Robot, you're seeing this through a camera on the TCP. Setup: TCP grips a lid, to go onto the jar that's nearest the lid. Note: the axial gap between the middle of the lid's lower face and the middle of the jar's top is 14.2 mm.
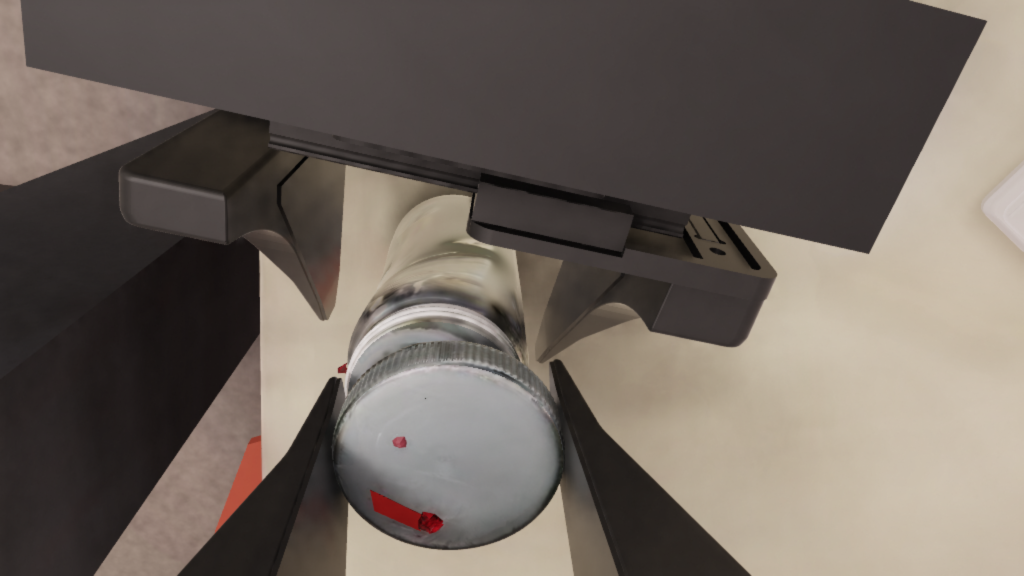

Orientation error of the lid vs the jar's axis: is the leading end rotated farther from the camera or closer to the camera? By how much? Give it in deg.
closer, 2°

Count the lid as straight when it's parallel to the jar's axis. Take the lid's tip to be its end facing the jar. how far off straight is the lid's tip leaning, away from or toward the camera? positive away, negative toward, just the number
-2°

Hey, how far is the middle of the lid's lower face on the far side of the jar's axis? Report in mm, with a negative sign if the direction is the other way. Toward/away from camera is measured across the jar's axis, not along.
0.9

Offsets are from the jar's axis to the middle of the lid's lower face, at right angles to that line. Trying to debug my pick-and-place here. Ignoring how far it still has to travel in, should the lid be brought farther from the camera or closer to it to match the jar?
Closer
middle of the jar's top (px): (434, 399)
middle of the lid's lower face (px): (451, 436)
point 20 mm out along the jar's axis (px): (428, 445)
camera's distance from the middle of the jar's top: 17.9 cm
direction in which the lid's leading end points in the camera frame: [-0.03, -0.41, 0.91]
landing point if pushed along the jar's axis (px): (453, 403)
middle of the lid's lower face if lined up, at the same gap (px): (430, 431)
